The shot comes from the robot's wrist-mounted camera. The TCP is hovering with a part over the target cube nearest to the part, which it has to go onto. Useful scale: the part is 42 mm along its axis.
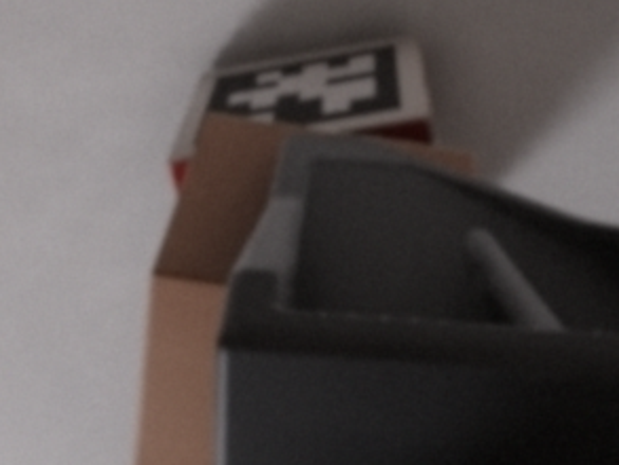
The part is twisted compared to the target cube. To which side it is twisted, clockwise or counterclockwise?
Clockwise
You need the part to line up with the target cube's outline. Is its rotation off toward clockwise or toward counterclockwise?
It's off toward clockwise.
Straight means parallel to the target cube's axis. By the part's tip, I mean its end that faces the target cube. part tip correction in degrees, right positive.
-1.5
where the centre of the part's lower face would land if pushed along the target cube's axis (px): (324,236)
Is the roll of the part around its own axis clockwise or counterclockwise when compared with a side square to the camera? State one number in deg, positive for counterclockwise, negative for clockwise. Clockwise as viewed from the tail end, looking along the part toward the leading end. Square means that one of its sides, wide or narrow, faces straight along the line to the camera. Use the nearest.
-2.6
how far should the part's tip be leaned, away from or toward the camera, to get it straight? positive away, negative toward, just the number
+4.3°
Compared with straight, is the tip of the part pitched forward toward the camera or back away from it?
The tip is pitched forward toward the camera.
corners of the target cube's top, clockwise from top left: (162,161), (431,113), (475,351), (223,390)
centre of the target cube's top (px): (322,258)
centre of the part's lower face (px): (324,244)
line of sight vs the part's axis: 31.7 deg
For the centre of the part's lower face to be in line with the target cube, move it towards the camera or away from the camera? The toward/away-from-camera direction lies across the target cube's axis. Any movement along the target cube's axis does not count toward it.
away
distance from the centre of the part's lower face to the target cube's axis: 3.8 mm
